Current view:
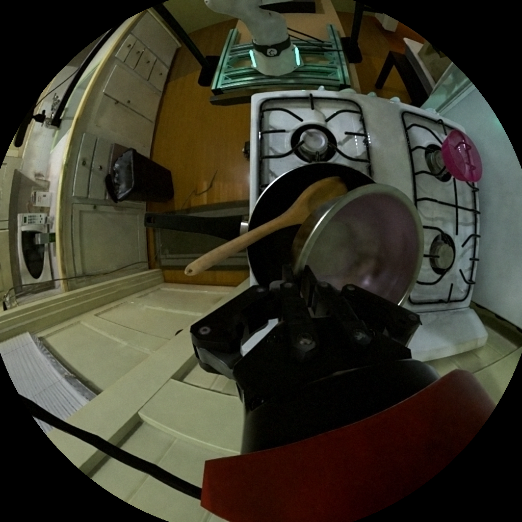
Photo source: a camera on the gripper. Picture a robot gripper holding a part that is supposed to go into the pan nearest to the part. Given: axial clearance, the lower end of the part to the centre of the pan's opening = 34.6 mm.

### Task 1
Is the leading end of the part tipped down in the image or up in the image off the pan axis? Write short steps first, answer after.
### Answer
Leading end at (331, 249)
50 mm back along its center line: (352, 262)
If it were straight, that would be at (338, 253)
The difference has a component of 8.8 px down in the image
At about 0.88 px/mm, that's 8.8 / 0.88 = 10.0 mm
Its back end leans asin(10.0 / 50) = 12° that way, so its leading end points up in the image
Answer: up
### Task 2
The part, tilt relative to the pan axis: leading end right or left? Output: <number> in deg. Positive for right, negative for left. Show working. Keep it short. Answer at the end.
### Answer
Leading end at (331, 249)
50 mm back along its center line: (352, 262)
If it were straight, that would be at (338, 253)
The difference has a component of 15.5 px right
At about 0.83 px/mm, that's 15.5 / 0.83 = 18.7 mm
Its back end leans asin(18.7 / 50) = 22° that way, so its leading end points left
Answer: -22
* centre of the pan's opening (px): (329, 244)
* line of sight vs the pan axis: 10°
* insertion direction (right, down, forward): [0.20, -0.15, 0.97]
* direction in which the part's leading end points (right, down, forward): [-0.18, -0.35, 0.92]
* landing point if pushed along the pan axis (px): (328, 247)
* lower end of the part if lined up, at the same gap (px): (333, 246)
